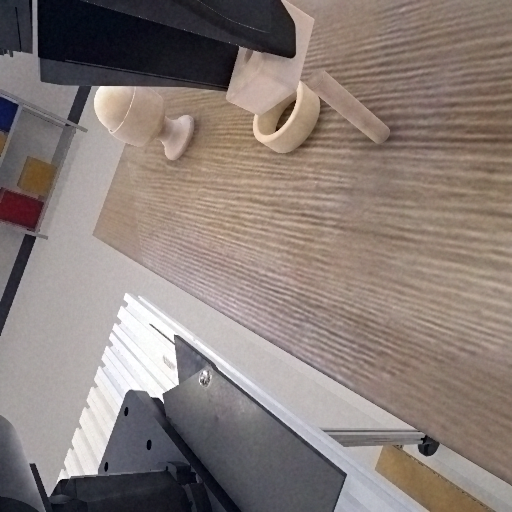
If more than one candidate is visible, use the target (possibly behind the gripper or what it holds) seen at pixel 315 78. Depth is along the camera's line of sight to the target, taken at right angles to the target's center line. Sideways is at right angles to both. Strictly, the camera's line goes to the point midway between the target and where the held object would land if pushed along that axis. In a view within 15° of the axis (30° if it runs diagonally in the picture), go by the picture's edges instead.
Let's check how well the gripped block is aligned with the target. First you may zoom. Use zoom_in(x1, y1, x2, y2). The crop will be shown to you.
zoom_in(210, 0, 380, 170)
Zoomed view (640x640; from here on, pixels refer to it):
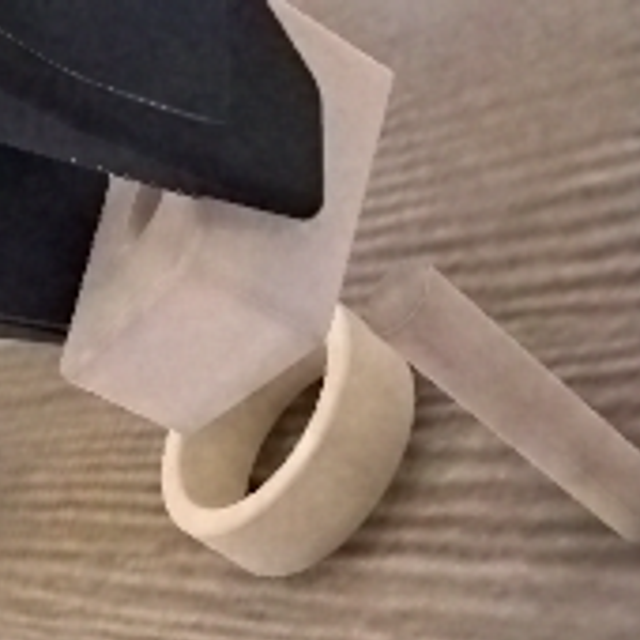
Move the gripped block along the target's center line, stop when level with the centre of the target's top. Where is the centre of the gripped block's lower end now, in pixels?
[368, 339]
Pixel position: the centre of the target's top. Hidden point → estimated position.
[396, 294]
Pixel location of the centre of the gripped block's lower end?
[282, 269]
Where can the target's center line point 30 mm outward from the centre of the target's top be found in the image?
[190, 121]
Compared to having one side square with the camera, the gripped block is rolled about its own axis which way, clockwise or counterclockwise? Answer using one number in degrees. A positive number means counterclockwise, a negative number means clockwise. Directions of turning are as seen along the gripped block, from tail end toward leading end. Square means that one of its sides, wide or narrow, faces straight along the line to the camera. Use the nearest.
+35
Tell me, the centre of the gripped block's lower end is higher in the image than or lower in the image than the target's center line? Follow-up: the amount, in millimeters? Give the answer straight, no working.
Lower, 5 mm
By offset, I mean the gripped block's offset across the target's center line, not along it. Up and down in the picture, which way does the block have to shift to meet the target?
Up
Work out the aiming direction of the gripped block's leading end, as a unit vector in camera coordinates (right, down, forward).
[0.86, 0.28, 0.42]
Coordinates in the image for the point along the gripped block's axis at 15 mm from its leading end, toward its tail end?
[153, 197]
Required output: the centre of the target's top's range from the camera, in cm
18.0 cm
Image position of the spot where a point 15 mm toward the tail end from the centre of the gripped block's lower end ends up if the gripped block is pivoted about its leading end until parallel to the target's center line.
[173, 183]
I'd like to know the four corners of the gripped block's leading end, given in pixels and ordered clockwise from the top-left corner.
[243, 211], [398, 65], [329, 340], [181, 446]
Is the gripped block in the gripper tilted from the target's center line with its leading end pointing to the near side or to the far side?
Near side
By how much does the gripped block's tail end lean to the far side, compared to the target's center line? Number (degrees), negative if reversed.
+11
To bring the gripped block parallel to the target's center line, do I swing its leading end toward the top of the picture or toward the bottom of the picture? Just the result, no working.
Down
